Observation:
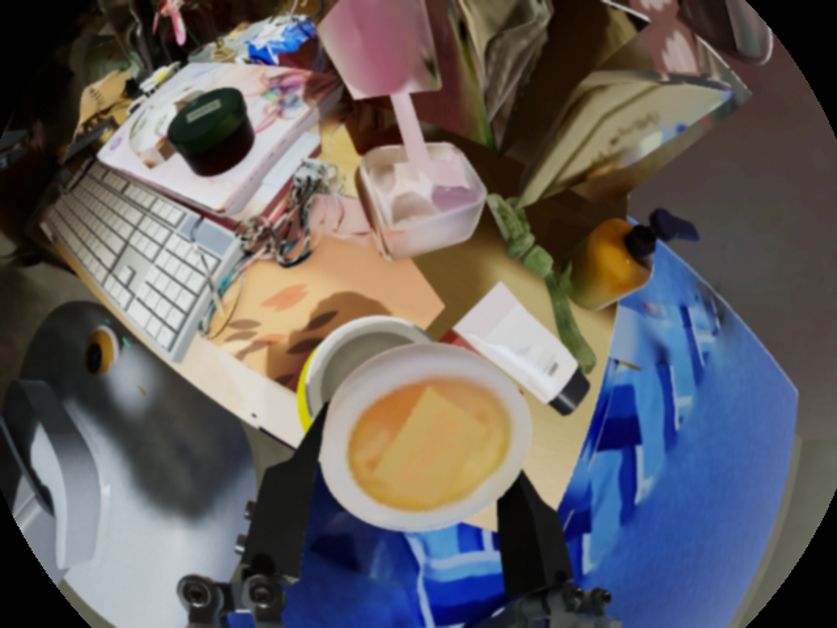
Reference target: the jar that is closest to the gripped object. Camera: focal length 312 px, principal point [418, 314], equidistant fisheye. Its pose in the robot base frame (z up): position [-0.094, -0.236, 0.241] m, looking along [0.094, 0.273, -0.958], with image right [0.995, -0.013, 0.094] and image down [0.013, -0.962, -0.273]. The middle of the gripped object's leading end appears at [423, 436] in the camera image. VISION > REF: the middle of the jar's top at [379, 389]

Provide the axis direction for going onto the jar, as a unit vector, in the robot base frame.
[0.00, 0.00, -1.00]
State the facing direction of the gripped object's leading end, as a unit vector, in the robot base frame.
[-0.09, 0.43, -0.90]
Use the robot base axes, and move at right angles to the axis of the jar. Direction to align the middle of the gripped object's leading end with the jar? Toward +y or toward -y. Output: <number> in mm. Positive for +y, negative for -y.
+17
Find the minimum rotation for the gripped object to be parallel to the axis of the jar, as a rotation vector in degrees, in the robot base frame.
[-26, -6, 0]
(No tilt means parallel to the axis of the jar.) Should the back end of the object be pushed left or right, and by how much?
Left, 6°
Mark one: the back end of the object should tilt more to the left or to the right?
left
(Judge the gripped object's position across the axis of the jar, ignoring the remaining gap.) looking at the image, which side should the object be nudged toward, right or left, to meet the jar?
left
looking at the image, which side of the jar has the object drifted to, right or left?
right
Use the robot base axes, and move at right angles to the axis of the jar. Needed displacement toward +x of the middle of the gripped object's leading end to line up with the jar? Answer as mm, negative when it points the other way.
-16
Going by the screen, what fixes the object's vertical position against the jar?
Bring it higher
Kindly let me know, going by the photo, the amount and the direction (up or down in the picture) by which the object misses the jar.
Down, 17 mm
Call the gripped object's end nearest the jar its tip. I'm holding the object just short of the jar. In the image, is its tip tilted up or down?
Up
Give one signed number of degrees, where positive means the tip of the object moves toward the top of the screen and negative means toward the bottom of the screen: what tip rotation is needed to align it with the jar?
-26
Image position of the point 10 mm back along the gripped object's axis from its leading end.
[429, 451]
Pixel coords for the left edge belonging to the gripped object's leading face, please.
[324, 438]
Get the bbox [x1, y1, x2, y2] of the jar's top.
[305, 316, 454, 463]
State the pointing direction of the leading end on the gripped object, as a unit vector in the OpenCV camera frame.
[-0.18, -0.17, 0.97]
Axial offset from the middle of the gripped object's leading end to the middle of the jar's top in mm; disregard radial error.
Unclear when looking along the axis: roughly 9 to 23 mm. A side view would settle it.
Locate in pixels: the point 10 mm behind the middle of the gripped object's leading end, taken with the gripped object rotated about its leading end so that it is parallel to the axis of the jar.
[426, 439]
